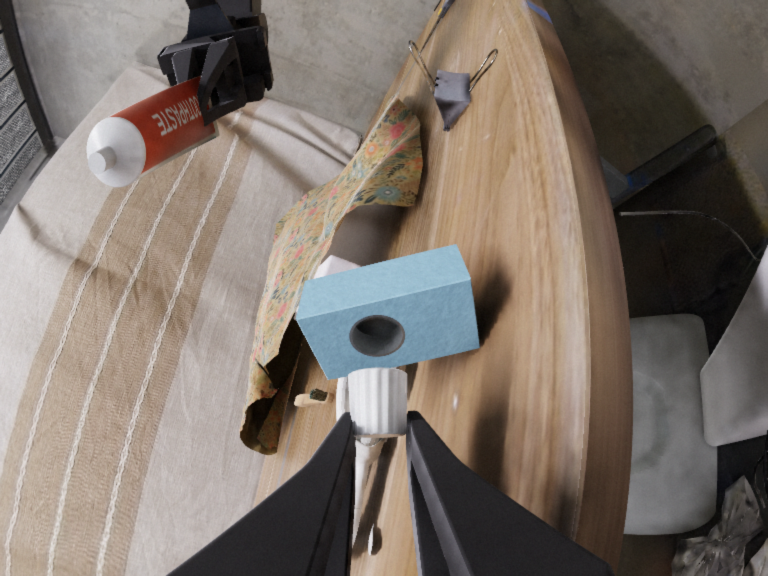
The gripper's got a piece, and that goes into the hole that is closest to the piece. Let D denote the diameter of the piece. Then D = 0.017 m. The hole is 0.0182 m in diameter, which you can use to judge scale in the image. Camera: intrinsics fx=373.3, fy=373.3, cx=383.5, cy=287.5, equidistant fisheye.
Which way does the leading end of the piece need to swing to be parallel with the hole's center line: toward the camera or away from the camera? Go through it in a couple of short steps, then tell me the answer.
If it were straight, the piece would be seen about 47° from end-on
It's seen about 76° from end-on
Its rear end leans 76 - 47 = 29° away from the camera, so its leading end points toward the camera
=> away
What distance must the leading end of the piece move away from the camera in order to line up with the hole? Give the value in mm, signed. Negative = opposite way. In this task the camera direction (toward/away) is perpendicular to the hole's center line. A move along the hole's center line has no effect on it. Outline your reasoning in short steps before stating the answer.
Leading end at (377, 374), hole at (377, 336)
Gap along the axis ≈ 27.4 mm
Pushed straight in, it lands at (375, 315)
Its miss has a component of 21.1 px toward the camera
Scale that way ≈ 2.17 px/mm
Offset = 21.1 / 2.17 = 9.7 mm
=> 9.7
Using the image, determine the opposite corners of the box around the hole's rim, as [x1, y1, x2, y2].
[351, 317, 402, 354]
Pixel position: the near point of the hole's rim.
(376, 317)
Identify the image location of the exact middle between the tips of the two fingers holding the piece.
(380, 427)
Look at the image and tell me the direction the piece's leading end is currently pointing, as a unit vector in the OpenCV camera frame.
[-0.03, -0.89, 0.45]
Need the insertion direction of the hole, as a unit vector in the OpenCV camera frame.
[-0.04, -0.56, 0.83]
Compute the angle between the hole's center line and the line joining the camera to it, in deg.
42°
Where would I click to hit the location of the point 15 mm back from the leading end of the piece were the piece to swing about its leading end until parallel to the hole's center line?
(378, 416)
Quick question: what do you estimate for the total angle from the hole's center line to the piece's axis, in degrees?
29°
